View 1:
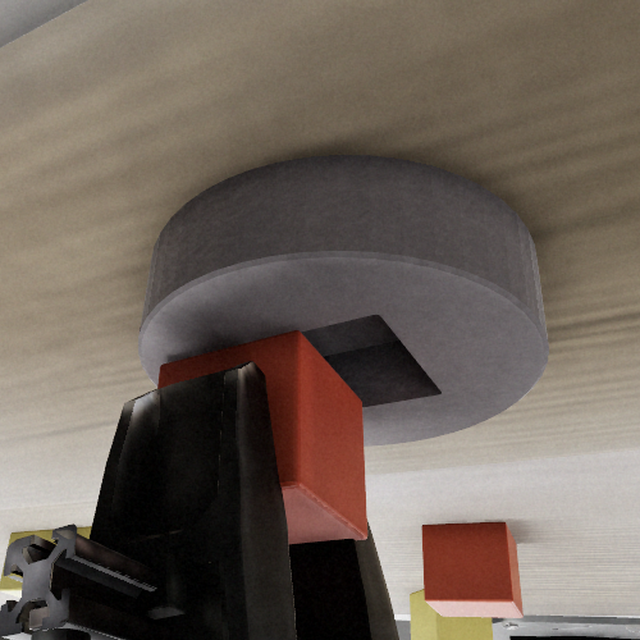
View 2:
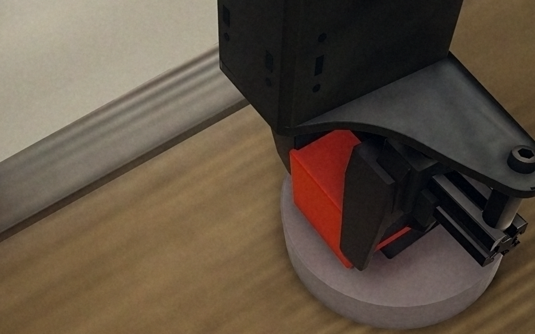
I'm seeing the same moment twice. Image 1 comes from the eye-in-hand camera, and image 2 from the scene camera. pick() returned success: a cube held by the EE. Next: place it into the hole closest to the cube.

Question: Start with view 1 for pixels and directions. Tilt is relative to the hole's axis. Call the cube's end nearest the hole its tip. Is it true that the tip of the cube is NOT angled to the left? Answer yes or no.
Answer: no
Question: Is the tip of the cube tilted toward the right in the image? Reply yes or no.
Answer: no
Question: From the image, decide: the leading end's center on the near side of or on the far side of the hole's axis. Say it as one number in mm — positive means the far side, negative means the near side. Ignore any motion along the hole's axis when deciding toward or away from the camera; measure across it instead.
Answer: 3.6
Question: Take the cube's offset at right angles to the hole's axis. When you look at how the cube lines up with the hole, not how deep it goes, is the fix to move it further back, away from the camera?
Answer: No
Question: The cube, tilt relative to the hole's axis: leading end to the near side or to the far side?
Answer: far side
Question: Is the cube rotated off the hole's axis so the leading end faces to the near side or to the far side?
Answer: far side
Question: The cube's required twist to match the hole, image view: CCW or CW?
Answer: CCW
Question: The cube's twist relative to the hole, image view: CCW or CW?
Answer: CW
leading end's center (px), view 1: x=263, y=382
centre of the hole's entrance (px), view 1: x=332, y=373
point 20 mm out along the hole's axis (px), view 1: x=330, y=475
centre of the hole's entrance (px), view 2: x=394, y=197
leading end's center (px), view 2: x=356, y=212
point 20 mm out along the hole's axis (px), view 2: x=397, y=163
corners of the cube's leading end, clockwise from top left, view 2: x=292, y=202, x=364, y=159, x=422, y=222, x=347, y=270
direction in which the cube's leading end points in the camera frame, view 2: [0.07, 0.58, 0.81]
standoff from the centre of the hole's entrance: 0.7 mm
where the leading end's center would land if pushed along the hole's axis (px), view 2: x=356, y=213
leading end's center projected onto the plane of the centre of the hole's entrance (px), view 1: x=263, y=378
